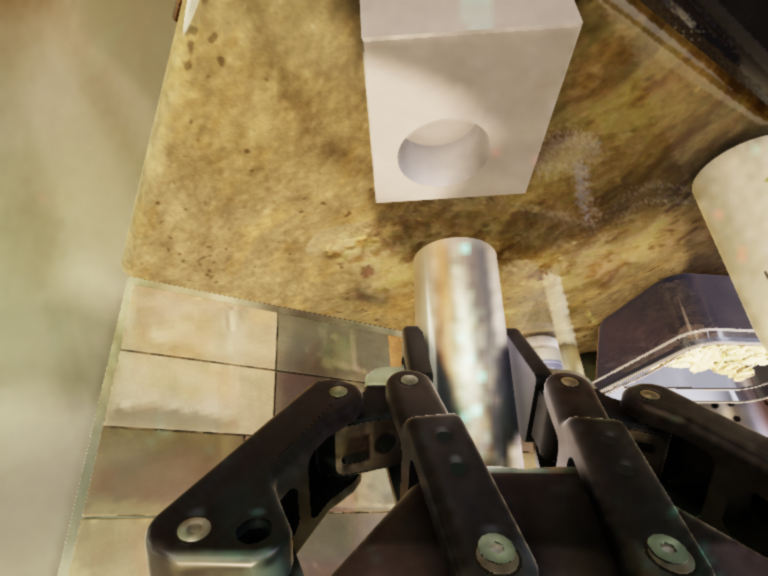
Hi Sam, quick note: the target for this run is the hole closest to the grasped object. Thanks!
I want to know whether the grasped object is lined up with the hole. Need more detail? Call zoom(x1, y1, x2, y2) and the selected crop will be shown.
zoom(210, 0, 680, 470)
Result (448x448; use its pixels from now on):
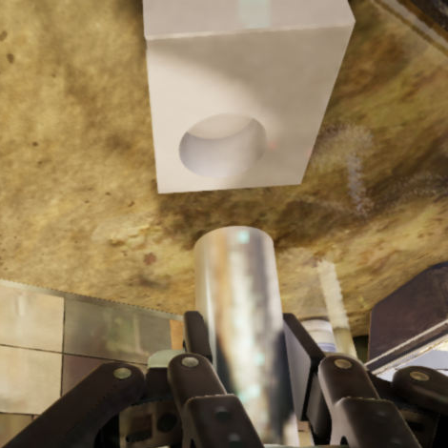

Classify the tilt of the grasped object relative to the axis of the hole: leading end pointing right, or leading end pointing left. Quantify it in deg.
3.0 degrees right

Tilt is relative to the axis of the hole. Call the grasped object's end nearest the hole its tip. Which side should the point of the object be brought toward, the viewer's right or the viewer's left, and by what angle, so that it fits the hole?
The viewer's left, 3.0°

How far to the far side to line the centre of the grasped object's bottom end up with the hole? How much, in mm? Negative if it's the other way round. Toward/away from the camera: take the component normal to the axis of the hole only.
-17.5
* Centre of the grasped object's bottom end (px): (233, 246)
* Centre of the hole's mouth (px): (222, 148)
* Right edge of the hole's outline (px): (268, 139)
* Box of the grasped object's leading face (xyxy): [193, 224, 272, 265]
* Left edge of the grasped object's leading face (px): (194, 250)
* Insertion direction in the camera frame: [-0.05, -0.88, 0.48]
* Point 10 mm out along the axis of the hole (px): (225, 167)
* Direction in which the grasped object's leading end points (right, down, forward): [0.00, -0.88, 0.47]
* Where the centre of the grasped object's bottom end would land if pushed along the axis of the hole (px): (223, 176)
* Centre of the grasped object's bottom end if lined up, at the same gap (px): (233, 221)
